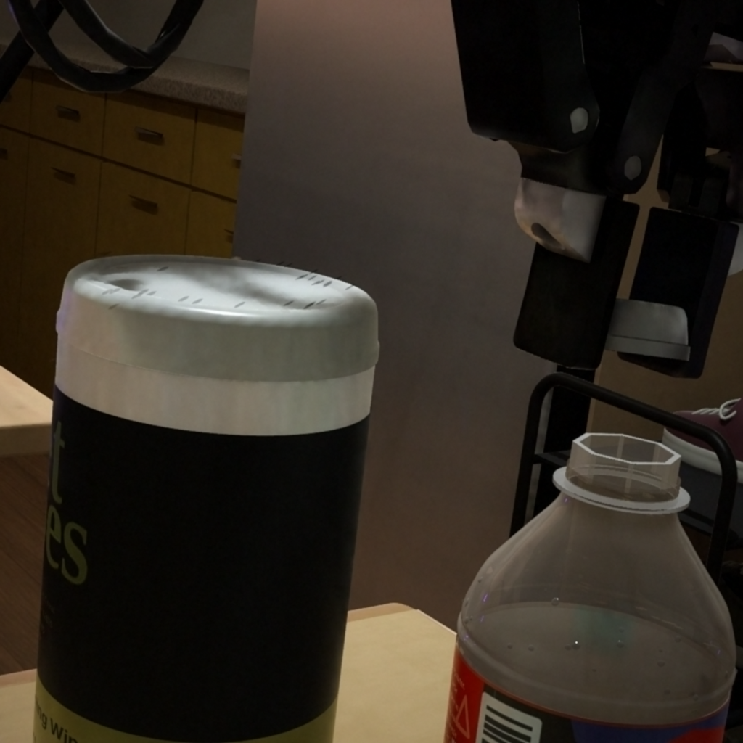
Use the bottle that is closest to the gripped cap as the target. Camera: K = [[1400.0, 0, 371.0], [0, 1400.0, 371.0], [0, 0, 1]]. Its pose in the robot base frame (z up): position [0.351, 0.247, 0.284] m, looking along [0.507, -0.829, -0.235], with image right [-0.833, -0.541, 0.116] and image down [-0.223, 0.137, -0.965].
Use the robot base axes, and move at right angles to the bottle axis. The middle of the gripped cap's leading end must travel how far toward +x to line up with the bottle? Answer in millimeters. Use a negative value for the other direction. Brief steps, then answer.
Move to the right ≈ 4.6 mm, along [-0.93, -0.36, 0.00]
Move further from the camera ≈ -3.3 mm, along [0.36, -0.93, 0.00]
x: 4.6 × -0.93 + -3.3 × 0.36 = -5.5 mm
Answer: -5.5

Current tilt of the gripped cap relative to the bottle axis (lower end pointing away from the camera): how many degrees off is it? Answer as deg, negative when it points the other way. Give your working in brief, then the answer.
If it were straight, the gripped cap would be seen about 79° from end-on
It's seen about 90° from end-on
Its top leans 90 - 79 = 11° further from the camera, so its lower end points nearer to the camera
Answer: -11

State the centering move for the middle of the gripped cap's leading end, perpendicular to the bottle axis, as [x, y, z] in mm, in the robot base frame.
[-5.5, 1.5, 0.0]

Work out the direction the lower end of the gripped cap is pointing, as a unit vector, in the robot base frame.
[-0.09, 0.17, -0.98]

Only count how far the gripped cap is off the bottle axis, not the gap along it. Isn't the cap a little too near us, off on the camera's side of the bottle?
No

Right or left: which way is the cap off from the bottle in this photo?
It's off to the left.

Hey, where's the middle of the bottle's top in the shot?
[626, 448]

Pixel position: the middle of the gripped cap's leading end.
[622, 352]

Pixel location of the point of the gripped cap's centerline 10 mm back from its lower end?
[627, 308]

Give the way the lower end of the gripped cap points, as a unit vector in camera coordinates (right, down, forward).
[-0.13, 0.99, 0.04]

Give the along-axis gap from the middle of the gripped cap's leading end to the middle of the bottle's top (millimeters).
21.1 mm

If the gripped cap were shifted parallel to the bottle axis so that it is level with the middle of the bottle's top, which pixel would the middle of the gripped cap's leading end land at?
[607, 440]

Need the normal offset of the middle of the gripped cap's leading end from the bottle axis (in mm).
5.6 mm
